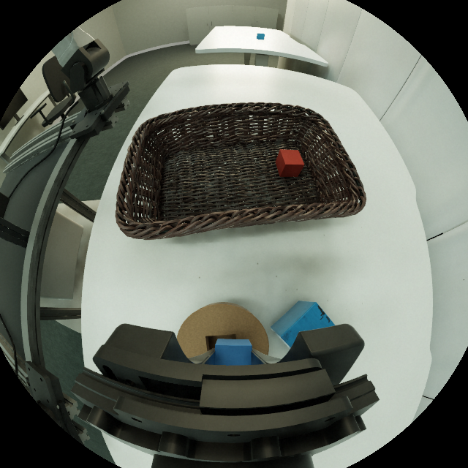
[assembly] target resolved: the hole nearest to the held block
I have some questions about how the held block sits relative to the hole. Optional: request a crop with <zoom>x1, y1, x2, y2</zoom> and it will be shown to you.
<zoom>190, 300, 300, 410</zoom>
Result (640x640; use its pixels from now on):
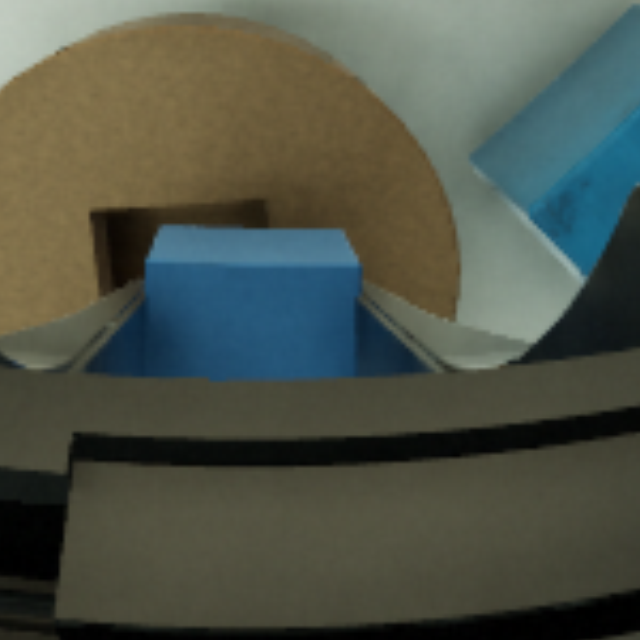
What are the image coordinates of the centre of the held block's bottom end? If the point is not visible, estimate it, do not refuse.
(249, 311)
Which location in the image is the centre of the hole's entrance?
(186, 285)
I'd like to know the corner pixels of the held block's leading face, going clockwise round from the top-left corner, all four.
(160, 224), (342, 228), (338, 390), (156, 387)
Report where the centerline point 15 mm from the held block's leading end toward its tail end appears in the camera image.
(250, 335)
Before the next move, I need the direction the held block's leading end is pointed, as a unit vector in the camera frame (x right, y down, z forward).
[-0.02, 0.39, 0.92]
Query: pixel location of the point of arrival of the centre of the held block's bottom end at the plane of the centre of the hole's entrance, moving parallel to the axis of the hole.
(248, 287)
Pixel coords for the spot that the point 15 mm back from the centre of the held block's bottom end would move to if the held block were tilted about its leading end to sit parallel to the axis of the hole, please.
(250, 343)
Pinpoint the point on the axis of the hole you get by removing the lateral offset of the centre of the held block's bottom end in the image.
(182, 308)
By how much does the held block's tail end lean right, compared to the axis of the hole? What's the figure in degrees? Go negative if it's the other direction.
0
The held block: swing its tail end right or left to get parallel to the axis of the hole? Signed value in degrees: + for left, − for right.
0
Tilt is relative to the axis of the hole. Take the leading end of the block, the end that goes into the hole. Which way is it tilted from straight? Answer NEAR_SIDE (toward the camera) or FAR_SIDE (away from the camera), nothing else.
FAR_SIDE
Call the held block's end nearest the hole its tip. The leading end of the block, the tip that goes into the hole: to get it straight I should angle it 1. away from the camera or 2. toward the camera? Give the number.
2
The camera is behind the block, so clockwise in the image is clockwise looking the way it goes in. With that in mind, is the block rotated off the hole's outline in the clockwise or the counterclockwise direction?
It's rotated off in the clockwise direction.
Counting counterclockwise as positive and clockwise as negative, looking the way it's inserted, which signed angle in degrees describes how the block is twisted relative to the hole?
-7°
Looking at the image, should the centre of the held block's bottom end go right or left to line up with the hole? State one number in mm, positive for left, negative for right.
10.7
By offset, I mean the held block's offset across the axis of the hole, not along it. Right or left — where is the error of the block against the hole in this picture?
Right
